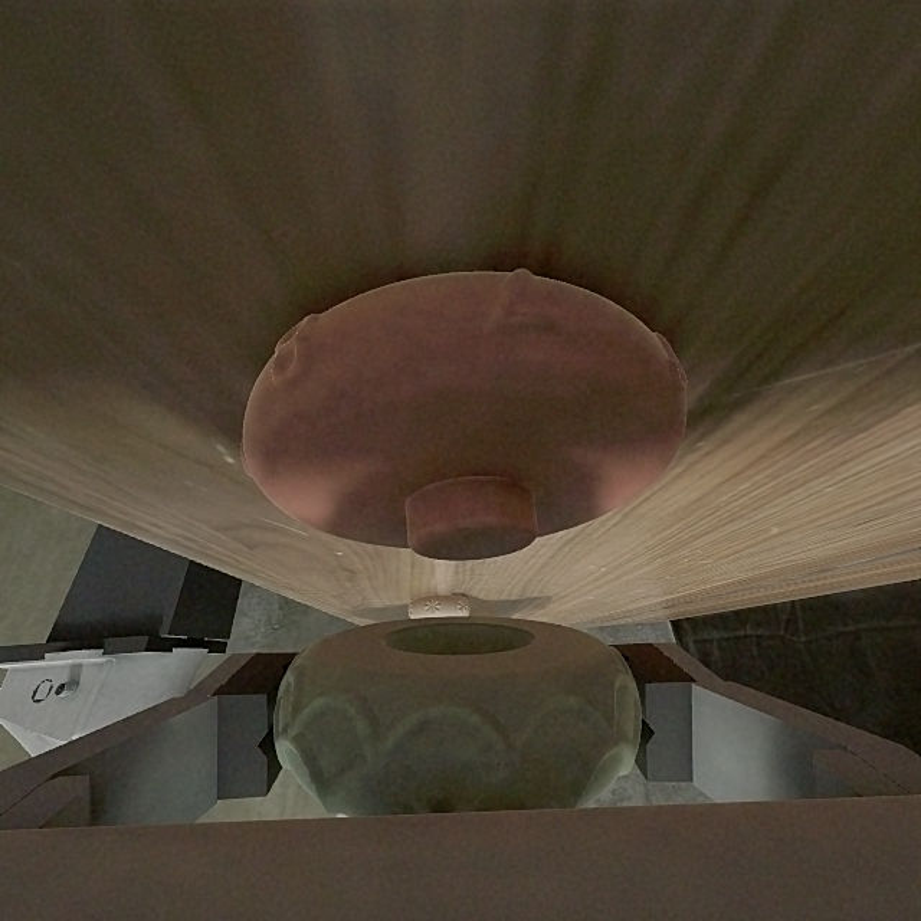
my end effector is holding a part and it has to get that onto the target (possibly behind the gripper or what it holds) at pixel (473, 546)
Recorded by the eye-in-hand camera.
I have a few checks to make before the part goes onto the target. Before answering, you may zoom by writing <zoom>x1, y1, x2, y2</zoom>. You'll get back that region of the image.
<zoom>220, 401, 740, 921</zoom>
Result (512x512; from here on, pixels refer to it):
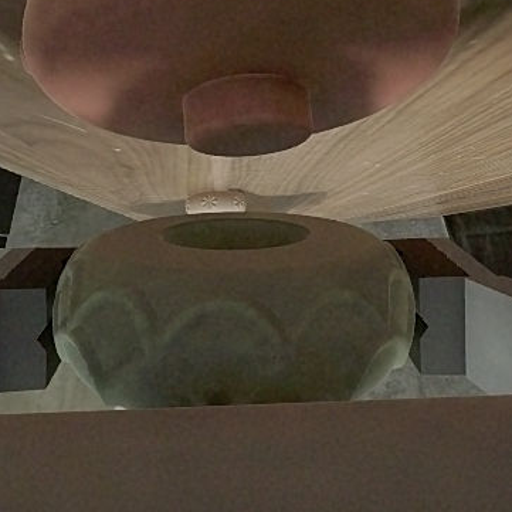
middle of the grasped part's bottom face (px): x=234, y=230
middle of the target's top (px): x=250, y=142
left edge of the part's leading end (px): x=89, y=231
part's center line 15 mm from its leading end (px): x=234, y=311
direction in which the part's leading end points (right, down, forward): [-0.01, -0.96, 0.27]
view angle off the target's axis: 75 degrees
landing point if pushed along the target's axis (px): x=230, y=160
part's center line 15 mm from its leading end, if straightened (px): x=239, y=316
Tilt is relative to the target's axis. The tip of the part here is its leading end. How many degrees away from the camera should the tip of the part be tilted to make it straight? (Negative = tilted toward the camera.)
13°
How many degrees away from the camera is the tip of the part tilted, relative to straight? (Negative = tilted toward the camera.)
-13°
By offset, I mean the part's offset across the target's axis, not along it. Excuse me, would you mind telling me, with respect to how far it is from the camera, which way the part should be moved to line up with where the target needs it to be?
Nearer the camera
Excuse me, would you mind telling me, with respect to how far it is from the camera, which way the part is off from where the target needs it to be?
Too far from the camera
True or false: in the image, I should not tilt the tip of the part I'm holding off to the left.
False
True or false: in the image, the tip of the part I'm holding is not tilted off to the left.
True
